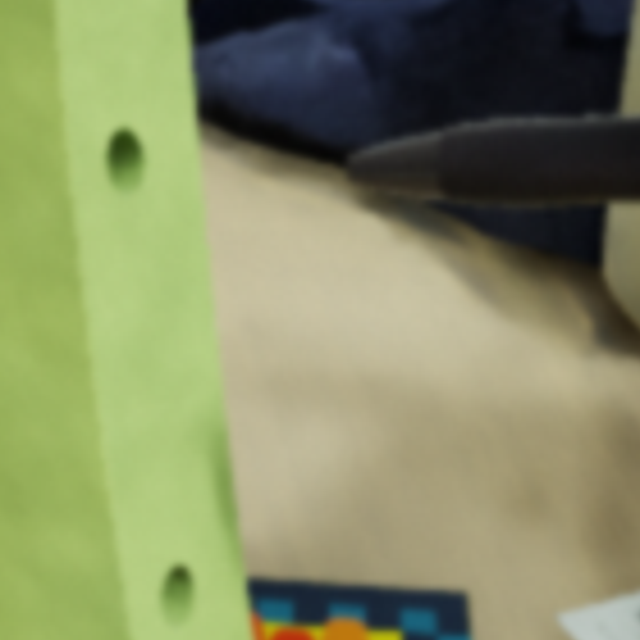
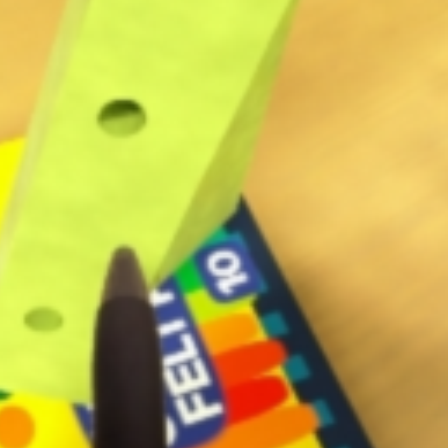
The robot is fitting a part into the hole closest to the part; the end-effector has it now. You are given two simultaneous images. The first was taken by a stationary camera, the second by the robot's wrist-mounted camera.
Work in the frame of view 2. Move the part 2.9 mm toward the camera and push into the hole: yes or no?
Yes. It's already straight, so go ahead.
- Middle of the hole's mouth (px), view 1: [125, 162]
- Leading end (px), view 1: [350, 169]
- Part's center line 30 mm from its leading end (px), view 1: [571, 161]
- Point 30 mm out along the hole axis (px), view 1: [317, 149]
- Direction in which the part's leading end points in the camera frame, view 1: [-0.95, -0.02, 0.32]
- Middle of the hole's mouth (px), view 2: [121, 118]
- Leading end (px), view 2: [124, 252]
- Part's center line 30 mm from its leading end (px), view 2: [127, 398]
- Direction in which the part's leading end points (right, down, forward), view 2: [0.02, -0.68, 0.74]
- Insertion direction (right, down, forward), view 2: [0.02, -0.68, 0.73]
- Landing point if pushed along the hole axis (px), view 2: [120, 130]
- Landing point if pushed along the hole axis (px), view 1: [130, 182]

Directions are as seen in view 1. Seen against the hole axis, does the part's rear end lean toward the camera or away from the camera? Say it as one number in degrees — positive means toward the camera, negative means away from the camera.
0
